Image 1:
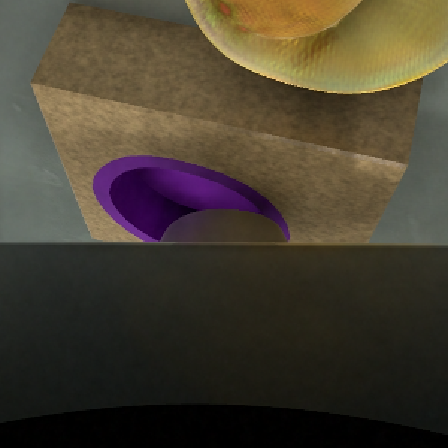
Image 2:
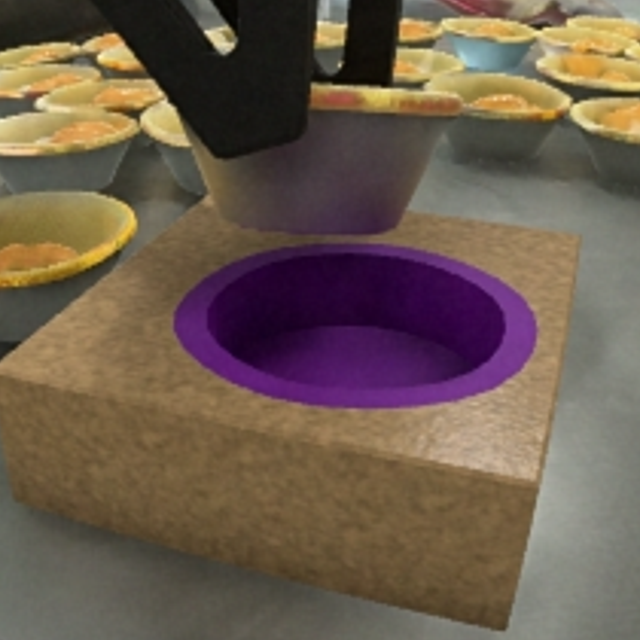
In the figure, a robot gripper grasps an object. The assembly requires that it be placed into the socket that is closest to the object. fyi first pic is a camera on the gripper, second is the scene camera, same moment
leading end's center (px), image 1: [222, 235]
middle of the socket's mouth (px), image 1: [188, 216]
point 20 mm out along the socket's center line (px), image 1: [168, 278]
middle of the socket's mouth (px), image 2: [356, 312]
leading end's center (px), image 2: [308, 225]
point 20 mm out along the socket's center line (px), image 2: [359, 197]
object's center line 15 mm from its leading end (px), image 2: [311, 139]
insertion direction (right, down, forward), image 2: [0.08, 0.88, 0.47]
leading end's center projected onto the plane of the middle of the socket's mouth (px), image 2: [308, 272]
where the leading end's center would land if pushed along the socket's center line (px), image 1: [231, 206]
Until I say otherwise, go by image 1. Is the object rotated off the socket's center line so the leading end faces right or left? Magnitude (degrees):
15° left
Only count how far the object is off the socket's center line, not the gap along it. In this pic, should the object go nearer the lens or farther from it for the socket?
Farther
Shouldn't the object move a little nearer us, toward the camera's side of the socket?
No
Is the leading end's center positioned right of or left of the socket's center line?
right
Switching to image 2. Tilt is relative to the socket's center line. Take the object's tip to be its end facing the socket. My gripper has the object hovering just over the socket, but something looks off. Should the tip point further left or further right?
Further right.
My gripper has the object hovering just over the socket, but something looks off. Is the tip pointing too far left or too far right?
Too far left.
